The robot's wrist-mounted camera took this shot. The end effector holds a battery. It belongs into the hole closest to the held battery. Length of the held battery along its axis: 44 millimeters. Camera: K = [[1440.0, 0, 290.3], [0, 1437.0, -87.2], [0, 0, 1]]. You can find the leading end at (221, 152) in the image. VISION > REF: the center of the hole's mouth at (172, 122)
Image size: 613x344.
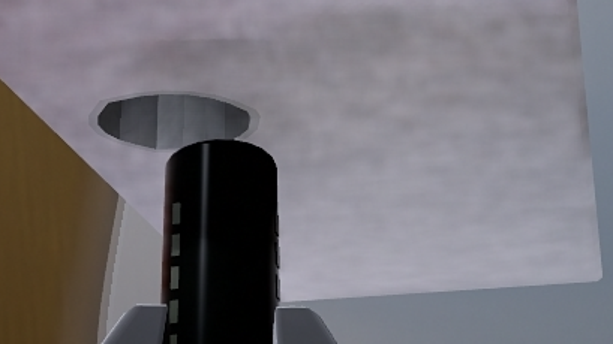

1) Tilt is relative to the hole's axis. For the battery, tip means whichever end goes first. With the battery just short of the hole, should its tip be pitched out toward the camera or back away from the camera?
Out toward the camera
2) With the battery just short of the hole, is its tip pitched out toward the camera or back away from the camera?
Back away from the camera
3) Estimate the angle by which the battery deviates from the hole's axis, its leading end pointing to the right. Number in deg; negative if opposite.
0
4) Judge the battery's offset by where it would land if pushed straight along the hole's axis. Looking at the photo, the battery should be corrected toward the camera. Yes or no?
No
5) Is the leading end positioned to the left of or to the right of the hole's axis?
Right
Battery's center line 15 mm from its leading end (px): (220, 305)
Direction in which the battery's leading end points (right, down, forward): [-0.02, -0.77, 0.63]
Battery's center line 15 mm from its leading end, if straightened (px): (219, 316)
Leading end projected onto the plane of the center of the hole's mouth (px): (221, 94)
